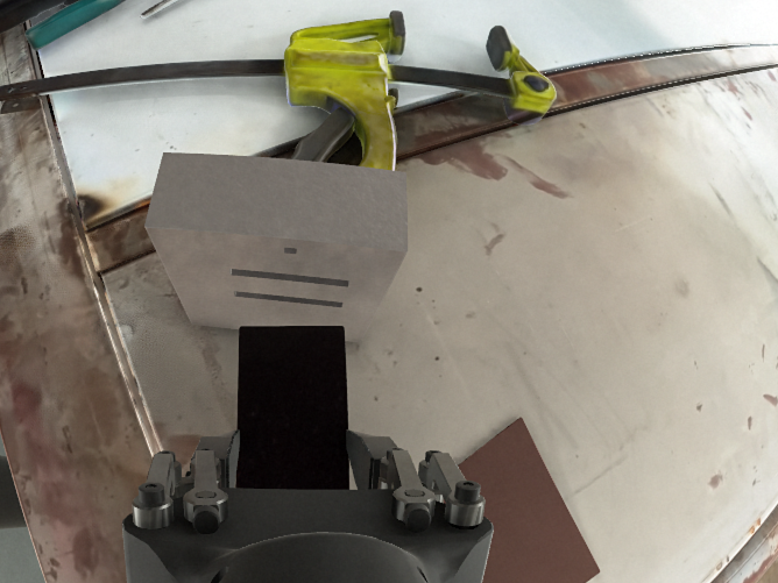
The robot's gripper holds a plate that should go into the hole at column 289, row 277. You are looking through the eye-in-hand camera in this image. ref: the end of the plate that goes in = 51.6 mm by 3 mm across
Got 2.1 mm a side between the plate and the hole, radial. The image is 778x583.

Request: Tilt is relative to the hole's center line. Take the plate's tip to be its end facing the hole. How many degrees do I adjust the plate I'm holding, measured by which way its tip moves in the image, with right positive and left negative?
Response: 7°
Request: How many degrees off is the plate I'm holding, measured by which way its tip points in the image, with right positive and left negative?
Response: -7°
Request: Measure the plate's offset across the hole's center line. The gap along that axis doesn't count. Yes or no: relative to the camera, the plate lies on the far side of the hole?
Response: Yes
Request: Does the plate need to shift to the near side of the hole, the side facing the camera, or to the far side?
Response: near
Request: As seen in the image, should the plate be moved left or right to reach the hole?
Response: Left
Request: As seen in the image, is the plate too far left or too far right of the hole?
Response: Too far right
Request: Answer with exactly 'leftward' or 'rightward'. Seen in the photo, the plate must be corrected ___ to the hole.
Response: leftward
